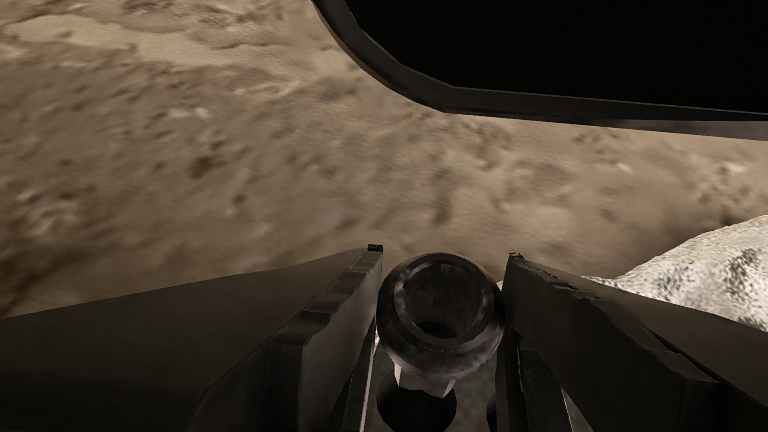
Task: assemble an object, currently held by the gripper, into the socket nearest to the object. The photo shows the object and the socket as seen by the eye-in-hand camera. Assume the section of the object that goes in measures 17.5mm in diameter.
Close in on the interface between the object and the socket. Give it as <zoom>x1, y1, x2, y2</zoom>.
<zoom>290, 142, 580, 432</zoom>
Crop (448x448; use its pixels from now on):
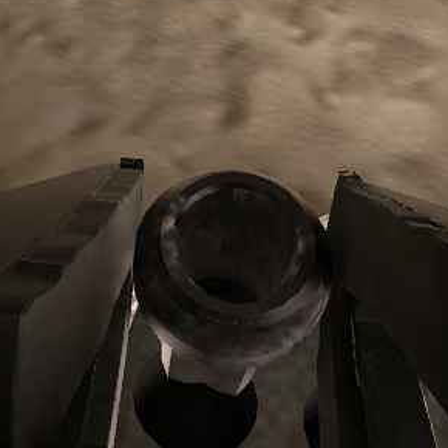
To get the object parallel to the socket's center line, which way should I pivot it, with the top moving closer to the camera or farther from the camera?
farther
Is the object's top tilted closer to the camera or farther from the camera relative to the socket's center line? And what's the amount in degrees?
closer, 15°
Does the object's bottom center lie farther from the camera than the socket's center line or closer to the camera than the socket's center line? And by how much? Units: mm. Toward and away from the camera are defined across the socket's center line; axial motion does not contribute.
closer, 3 mm
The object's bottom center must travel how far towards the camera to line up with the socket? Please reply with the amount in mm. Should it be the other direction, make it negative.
-3
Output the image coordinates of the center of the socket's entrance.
[195, 398]
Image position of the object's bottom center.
[214, 330]
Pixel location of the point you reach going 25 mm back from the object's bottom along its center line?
[234, 253]
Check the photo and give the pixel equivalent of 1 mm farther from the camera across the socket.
6.1
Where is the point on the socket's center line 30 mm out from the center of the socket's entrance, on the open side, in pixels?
[225, 278]
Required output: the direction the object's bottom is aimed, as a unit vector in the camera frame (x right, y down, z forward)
[-0.02, 0.53, 0.85]
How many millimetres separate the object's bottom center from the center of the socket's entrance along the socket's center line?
22 mm
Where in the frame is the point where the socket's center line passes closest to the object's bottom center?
[217, 313]
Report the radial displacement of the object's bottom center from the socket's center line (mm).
3 mm
